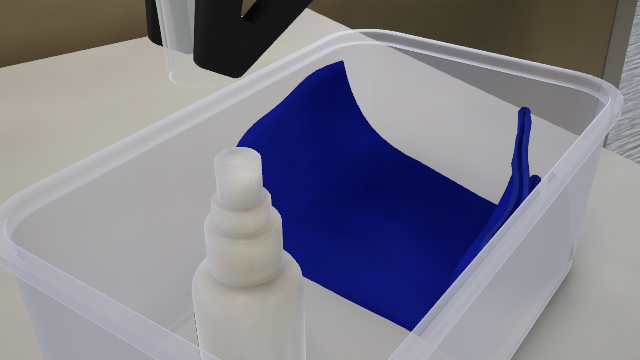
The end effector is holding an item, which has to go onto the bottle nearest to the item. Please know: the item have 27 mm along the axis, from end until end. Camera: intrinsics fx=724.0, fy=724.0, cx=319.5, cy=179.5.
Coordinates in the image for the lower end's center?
x=207, y=73
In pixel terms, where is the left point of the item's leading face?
x=168, y=77
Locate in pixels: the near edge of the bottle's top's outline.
x=238, y=168
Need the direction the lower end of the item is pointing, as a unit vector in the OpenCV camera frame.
[0.04, 0.85, 0.53]
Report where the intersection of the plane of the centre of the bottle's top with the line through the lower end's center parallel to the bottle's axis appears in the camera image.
x=215, y=150
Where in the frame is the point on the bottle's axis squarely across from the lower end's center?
x=231, y=79
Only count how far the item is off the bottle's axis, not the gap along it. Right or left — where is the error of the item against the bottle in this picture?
Left
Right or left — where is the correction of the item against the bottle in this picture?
Right
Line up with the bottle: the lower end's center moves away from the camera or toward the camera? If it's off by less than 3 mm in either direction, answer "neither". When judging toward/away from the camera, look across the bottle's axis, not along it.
toward
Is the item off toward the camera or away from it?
away
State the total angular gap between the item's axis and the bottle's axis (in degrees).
2
